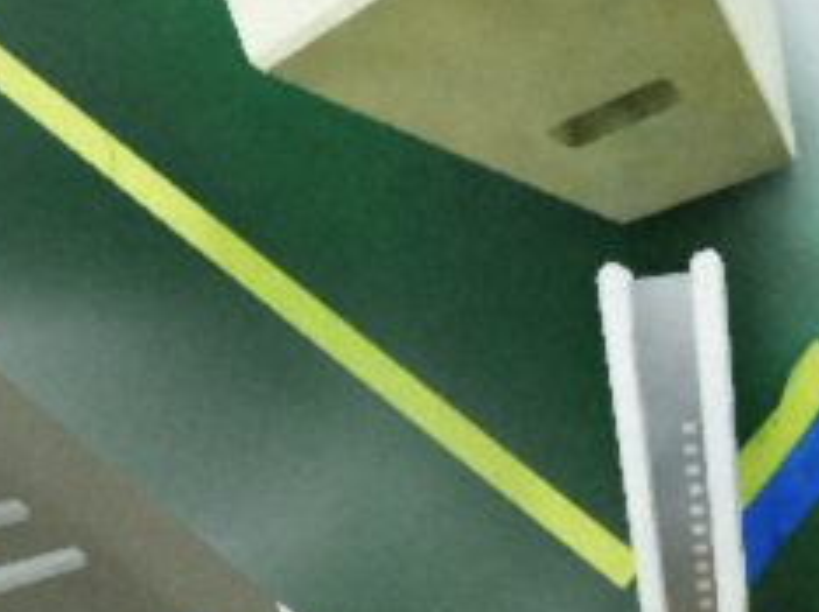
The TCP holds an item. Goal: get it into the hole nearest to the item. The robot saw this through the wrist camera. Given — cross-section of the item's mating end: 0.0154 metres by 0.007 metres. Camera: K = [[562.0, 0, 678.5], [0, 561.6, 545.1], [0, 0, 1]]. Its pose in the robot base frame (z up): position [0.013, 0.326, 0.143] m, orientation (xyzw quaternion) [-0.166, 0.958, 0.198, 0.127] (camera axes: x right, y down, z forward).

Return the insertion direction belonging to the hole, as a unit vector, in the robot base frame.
[0.50, -0.87, 0.00]
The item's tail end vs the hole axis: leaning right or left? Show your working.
Leading end at [659, 260]
30 mm back along its center line: [683, 494]
If it were straight, that would be at [709, 491]
The difference has a component of 26.3 px left
At about 7.14 px/mm, that's 26.3 / 7.14 = 3.7 mm
Its tail end leans asin(3.7 / 30) = 7° that way, so its leading end points right
=> left
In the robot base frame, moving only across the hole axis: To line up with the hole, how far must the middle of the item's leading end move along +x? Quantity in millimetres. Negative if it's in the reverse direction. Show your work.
Move right ≈ -1.6 mm, along [-0.82, -0.47, -0.32]
Move to the far side ≈ 1.5 mm, along [0.28, 0.16, -0.95]
x: -1.6 × -0.82 + 1.5 × 0.28 = 1.7 mm
=> 1.7
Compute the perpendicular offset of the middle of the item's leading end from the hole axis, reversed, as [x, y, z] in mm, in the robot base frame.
[1.8, 1.0, -0.9]
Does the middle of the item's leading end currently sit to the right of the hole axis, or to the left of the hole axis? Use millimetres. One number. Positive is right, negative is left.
1.6
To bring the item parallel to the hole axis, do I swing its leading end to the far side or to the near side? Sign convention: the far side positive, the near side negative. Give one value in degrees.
1
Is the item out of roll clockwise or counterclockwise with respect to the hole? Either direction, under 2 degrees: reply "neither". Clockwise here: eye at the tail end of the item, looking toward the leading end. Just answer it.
clockwise
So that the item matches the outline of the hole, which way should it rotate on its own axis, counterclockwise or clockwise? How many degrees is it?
10 degrees counterclockwise
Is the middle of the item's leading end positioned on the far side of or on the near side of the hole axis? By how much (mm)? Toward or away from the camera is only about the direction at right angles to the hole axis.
1.5 mm to the near side
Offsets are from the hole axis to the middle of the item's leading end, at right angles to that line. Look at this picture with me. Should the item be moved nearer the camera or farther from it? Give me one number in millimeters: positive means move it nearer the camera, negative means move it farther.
-1.5 mm
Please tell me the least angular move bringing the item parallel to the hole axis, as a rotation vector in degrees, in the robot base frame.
[-1, 0, 7]
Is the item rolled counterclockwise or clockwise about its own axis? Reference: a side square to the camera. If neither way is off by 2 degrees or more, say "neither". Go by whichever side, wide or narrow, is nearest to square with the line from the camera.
counterclockwise
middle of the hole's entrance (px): [614, 116]
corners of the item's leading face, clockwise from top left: [592, 264], [718, 246], [723, 256], [608, 272]
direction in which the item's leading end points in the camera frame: [-0.10, -0.95, -0.31]
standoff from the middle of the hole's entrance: 16.6 mm
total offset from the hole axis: 2.3 mm
